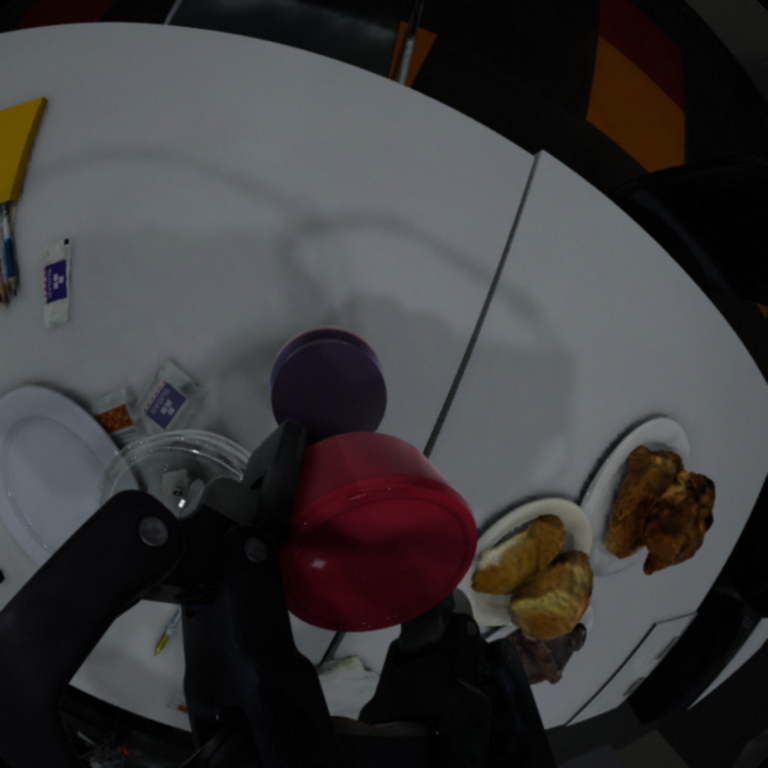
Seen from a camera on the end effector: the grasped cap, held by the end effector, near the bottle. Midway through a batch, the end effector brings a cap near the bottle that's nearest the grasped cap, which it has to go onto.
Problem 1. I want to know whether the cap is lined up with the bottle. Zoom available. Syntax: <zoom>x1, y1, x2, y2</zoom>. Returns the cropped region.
<zoom>180, 260, 550, 630</zoom>
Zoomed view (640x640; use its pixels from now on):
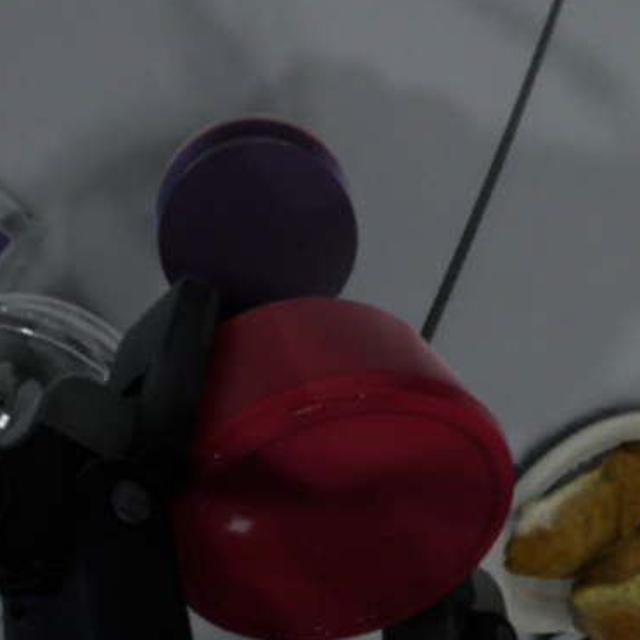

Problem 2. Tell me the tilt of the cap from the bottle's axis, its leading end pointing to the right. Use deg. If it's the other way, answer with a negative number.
-6

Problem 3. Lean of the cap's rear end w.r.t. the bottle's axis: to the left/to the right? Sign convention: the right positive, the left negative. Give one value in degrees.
6

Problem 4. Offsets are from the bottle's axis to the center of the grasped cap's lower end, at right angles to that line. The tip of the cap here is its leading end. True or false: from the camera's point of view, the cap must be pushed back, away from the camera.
False

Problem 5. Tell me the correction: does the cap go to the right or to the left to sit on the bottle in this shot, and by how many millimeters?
To the left, 1.0 millimeters

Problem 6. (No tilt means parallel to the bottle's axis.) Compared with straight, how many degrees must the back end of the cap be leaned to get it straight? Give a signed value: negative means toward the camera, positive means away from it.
-6°

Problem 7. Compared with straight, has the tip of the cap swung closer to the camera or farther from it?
closer

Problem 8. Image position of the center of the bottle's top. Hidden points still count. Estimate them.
(258, 243)

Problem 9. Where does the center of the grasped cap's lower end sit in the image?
(303, 431)

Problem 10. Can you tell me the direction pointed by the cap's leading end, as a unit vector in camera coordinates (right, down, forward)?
[-0.30, -0.27, 0.92]

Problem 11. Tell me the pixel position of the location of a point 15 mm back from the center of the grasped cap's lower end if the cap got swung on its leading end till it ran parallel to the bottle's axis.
(314, 481)

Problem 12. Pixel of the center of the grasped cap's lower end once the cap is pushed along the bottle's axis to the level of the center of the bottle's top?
(285, 352)

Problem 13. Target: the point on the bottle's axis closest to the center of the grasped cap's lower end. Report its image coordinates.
(267, 295)
